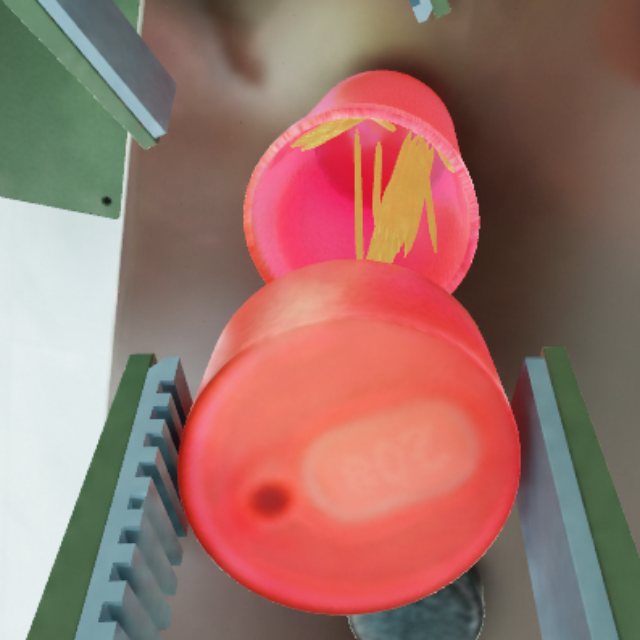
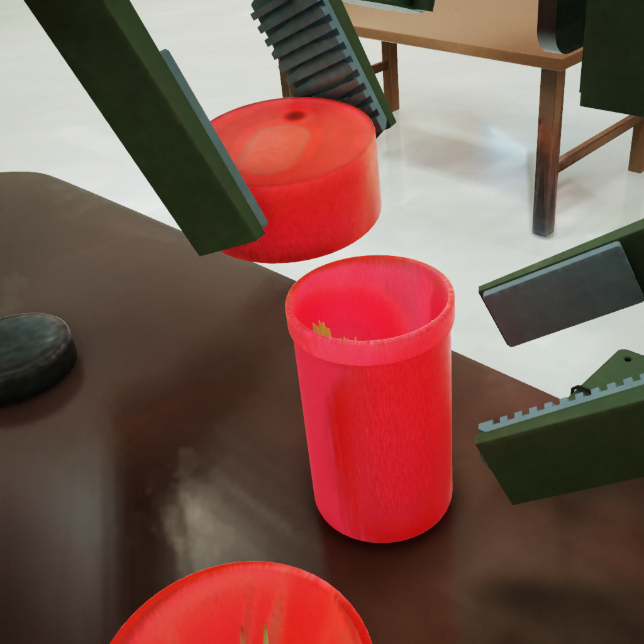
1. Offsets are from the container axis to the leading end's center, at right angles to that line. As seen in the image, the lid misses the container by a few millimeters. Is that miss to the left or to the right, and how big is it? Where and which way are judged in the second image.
To the left, 19.5 mm

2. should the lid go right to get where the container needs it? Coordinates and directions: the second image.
yes

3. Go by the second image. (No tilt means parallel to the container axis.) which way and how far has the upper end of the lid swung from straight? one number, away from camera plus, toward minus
-7°

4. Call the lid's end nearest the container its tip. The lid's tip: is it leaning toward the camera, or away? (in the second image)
away

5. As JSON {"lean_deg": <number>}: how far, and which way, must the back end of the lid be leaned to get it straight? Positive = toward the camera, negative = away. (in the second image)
{"lean_deg": -7}

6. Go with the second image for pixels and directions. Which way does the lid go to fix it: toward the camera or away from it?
Toward the camera, 14.1 mm.

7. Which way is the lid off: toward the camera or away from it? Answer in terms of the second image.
Away from the camera, 14.1 mm.
